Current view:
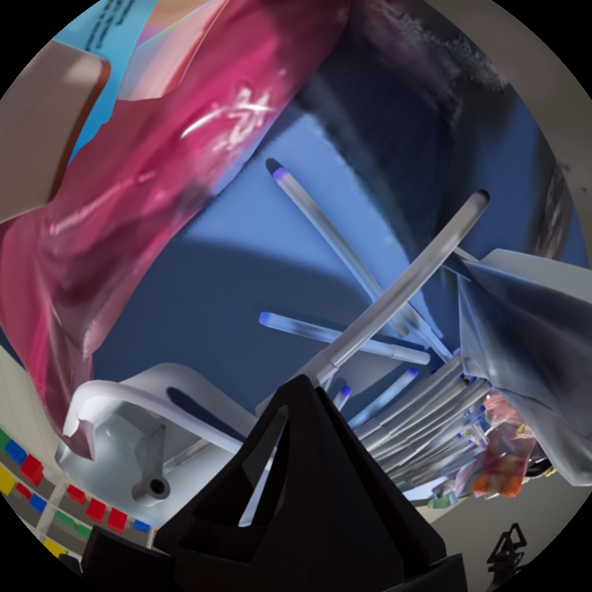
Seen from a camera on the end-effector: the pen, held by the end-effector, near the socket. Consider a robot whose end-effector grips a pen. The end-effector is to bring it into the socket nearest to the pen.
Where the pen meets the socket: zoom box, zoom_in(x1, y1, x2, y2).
zoom_in(100, 312, 380, 592)
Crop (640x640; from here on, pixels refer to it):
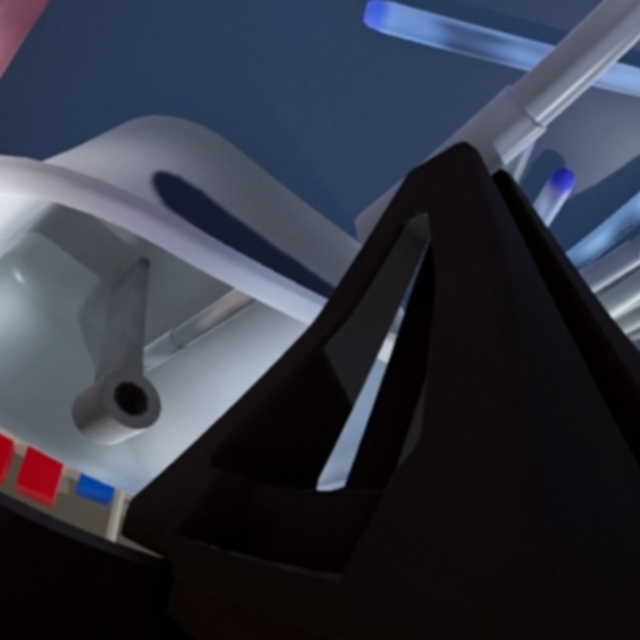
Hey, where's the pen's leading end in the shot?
(369, 238)
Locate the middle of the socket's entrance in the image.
(131, 398)
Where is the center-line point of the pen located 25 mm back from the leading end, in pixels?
(458, 166)
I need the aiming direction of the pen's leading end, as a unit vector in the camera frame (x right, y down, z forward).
[-0.70, 0.70, 0.14]
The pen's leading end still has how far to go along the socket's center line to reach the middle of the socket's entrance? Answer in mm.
129.1 mm
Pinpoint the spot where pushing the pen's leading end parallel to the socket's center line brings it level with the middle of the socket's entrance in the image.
(121, 404)
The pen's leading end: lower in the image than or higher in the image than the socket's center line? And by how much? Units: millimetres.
4.6 mm lower
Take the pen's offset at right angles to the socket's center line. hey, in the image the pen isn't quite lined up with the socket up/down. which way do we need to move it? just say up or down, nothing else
up
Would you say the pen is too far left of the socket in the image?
Yes
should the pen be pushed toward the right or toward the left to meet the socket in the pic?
toward the right
